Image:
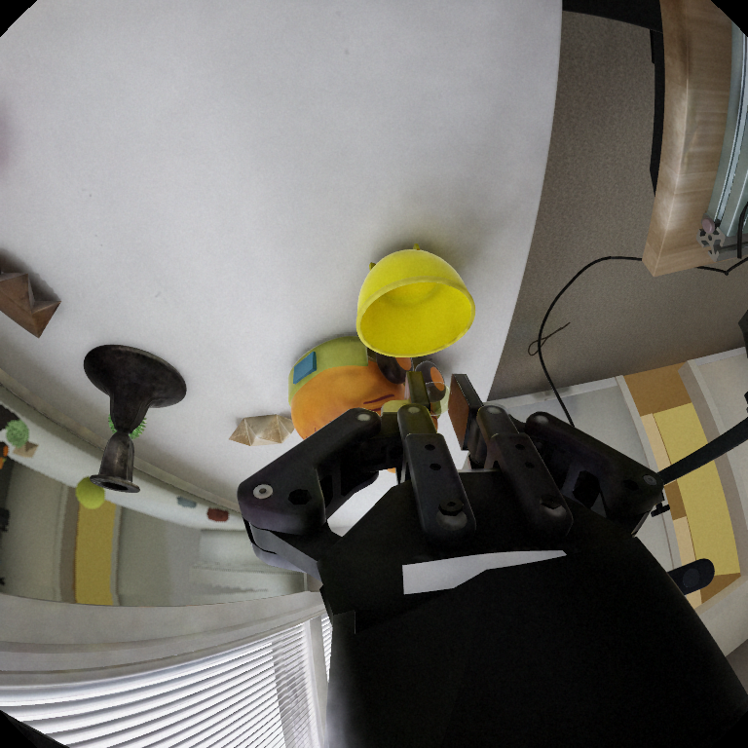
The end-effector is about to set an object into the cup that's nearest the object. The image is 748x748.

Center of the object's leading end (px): (433, 396)
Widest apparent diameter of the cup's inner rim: 112 px
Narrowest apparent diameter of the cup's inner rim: 71 px
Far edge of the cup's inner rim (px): (424, 354)
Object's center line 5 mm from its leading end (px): (434, 402)
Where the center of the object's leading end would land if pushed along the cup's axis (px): (424, 352)
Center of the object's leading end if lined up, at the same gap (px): (427, 370)

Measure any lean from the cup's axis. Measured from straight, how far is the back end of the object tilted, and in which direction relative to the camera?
27.1°, toward the camera

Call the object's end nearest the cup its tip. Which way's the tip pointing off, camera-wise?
Away from the camera.

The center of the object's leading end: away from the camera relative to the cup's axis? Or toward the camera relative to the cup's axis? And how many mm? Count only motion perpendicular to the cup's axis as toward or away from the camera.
Away, 26.0 mm

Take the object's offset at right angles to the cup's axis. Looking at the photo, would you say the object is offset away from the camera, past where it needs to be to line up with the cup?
Yes
